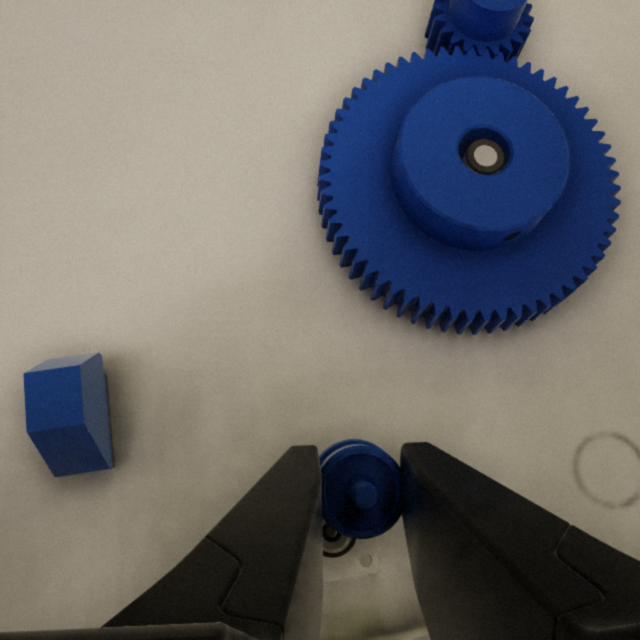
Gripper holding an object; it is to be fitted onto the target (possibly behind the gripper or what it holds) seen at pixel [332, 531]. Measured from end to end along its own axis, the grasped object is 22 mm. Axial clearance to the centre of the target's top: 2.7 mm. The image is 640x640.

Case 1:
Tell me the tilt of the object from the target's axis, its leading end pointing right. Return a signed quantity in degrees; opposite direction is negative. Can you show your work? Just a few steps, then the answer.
Leading end at (353, 483)
20 mm back along its center line: (364, 495)
If it were straight, that would be at (367, 473)
The difference has a component of 2.4 px left
At about 7.08 px/mm, that's 2.4 / 7.08 = 0.3 mm
Its tail end leans asin(0.3 / 20) = 1° that way, so its leading end points right
Answer: 1
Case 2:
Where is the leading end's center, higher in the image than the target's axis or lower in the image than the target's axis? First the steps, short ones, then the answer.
Leading end at (353, 483), target at (332, 531)
Gap along the axis ≈ 2.7 mm
Pushed straight on, it lands at (351, 484)
Its miss has a component of 47.0 px up in the image
Scale that way ≈ 6.09 px/mm
Offset = 47.0 / 6.09 = 7.7 mm
Answer: Higher
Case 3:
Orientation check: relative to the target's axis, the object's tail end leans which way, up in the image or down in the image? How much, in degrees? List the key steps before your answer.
Leading end at (353, 483)
20 mm back along its center line: (364, 495)
If it were straight, that would be at (367, 473)
The difference has a component of 22.2 px down in the image
At about 7.27 px/mm, that's 22.2 / 7.27 = 3.1 mm
Its tail end leans asin(3.1 / 20) = 9° that way, so its leading end points up in the image
Answer: 9 deg down
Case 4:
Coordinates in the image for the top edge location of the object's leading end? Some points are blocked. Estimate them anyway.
(353, 438)
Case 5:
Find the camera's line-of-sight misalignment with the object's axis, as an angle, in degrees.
7
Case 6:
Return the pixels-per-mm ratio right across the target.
5.9
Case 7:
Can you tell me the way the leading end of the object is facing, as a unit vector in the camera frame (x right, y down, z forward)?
[-0.04, 0.14, 0.99]
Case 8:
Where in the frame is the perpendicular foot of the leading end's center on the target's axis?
(333, 531)
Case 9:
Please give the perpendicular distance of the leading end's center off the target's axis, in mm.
8.4
